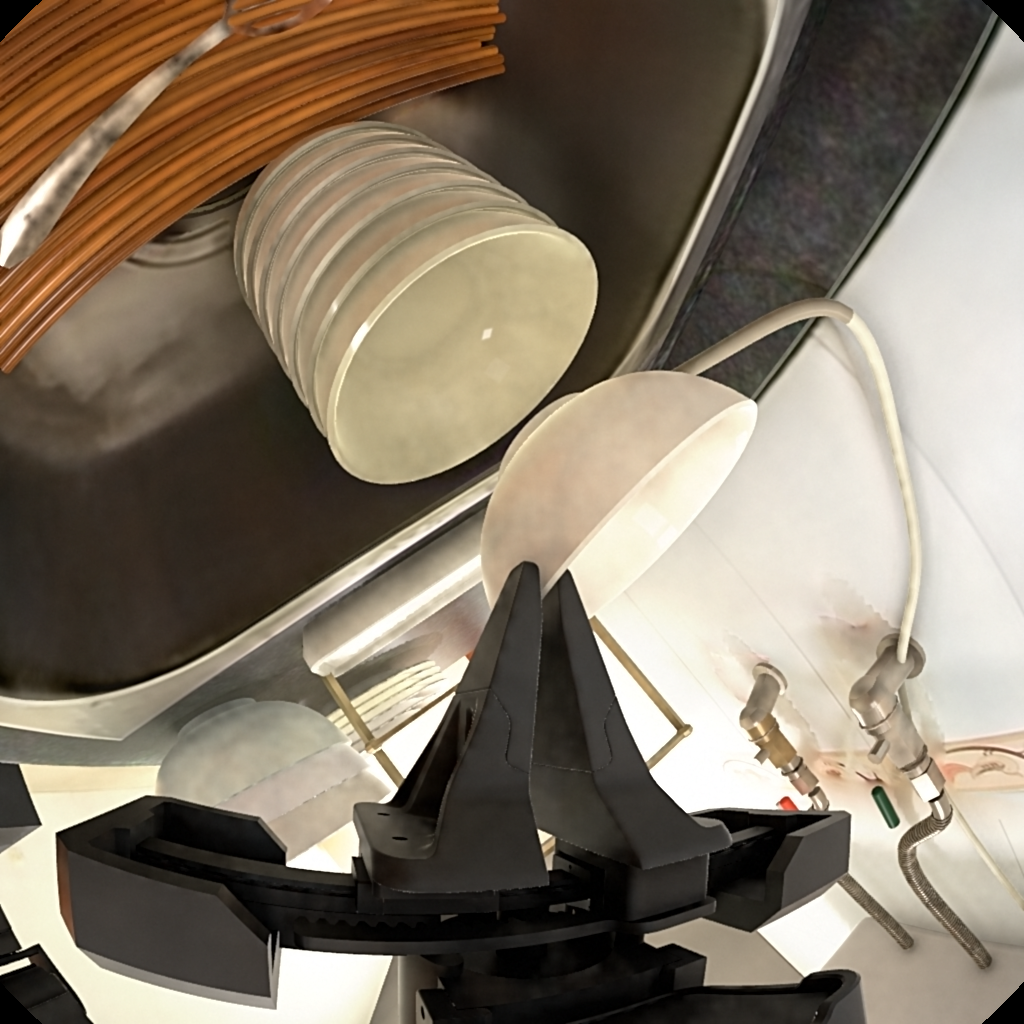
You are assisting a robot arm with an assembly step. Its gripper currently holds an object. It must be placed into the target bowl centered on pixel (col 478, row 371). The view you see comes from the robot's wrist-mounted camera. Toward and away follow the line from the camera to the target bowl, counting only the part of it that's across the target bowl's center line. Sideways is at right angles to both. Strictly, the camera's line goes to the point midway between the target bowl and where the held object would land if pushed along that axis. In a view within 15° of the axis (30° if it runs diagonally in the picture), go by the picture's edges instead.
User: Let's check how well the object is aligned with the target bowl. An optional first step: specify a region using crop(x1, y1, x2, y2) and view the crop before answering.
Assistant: crop(220, 140, 690, 610)
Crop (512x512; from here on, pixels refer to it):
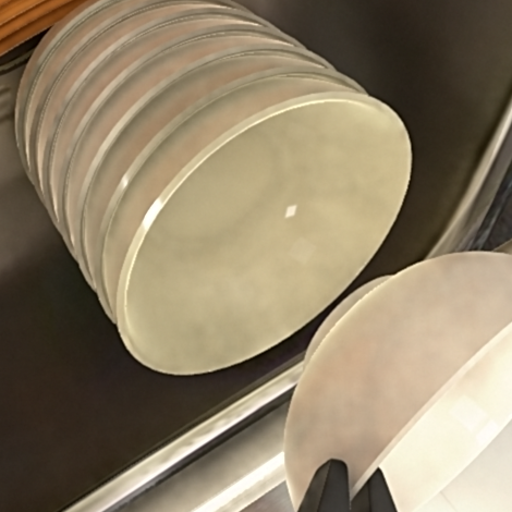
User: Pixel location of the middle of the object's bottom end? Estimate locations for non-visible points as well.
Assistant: (359, 333)
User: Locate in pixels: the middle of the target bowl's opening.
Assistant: (281, 252)
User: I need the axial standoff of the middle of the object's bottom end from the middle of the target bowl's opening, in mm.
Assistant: 30.7
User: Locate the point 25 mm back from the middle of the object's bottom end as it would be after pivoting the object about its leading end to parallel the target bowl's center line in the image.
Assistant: (407, 386)
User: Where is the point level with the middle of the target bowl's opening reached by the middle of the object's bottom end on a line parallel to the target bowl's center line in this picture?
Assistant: (305, 276)
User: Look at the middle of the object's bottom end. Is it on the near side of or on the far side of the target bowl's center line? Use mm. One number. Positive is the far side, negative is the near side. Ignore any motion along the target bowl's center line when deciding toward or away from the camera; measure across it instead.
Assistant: 23.7
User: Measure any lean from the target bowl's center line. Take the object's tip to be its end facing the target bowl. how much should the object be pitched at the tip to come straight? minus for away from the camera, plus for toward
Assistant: +6°
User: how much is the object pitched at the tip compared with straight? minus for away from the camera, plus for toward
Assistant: -6°
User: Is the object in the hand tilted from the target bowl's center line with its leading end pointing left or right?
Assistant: Left
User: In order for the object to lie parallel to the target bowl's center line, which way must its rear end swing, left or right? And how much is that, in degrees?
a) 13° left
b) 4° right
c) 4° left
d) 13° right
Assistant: c
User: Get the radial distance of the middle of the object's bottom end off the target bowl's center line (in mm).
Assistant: 23.7
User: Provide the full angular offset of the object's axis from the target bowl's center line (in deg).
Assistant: 7
